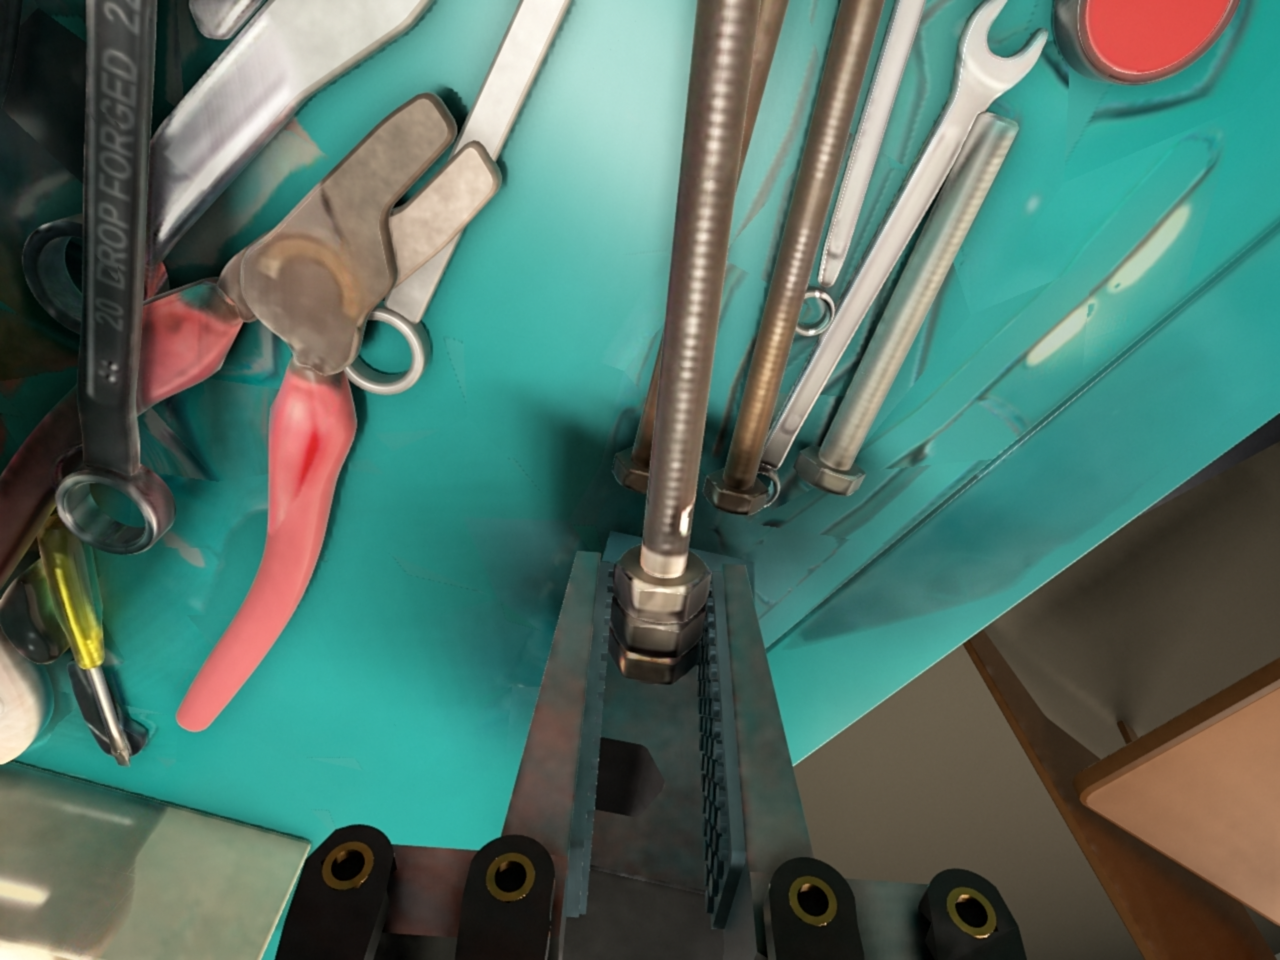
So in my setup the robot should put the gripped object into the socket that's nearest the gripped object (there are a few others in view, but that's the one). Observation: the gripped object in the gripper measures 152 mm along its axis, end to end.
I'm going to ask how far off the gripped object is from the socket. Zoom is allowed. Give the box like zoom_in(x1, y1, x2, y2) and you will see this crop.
zoom_in(350, 340, 930, 920)
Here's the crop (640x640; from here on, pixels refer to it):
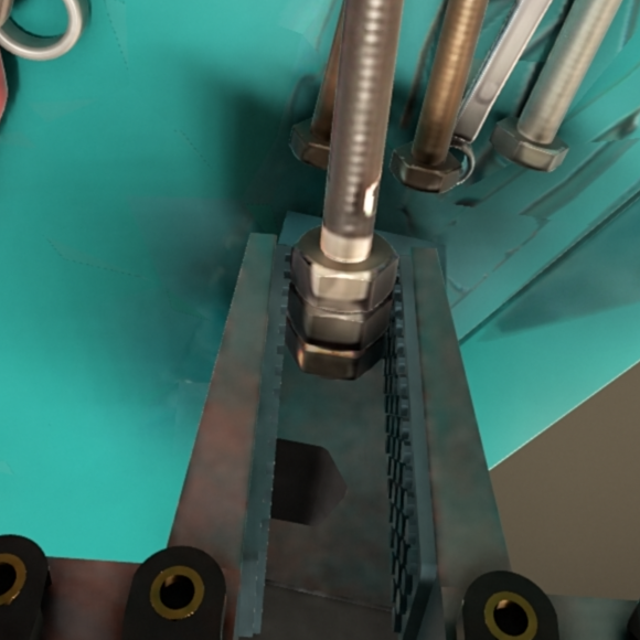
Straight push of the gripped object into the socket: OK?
Not yet. Tilt the gripped object's rear end 6 deg right and 3 deg to the near side, pivoting on its leading end. Move the gripped object 1 mm left and 11 mm to the near side. Then slide it straight in.
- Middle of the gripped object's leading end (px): (333, 350)
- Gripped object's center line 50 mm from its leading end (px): (362, 105)
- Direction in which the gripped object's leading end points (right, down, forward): [-0.09, 0.89, 0.44]
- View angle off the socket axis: 39 deg
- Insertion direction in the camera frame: [-0.17, 0.85, 0.50]
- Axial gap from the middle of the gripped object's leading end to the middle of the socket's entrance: 24 mm
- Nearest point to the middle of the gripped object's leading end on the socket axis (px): (316, 389)
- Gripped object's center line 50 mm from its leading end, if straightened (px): (390, 118)
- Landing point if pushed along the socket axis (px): (311, 439)
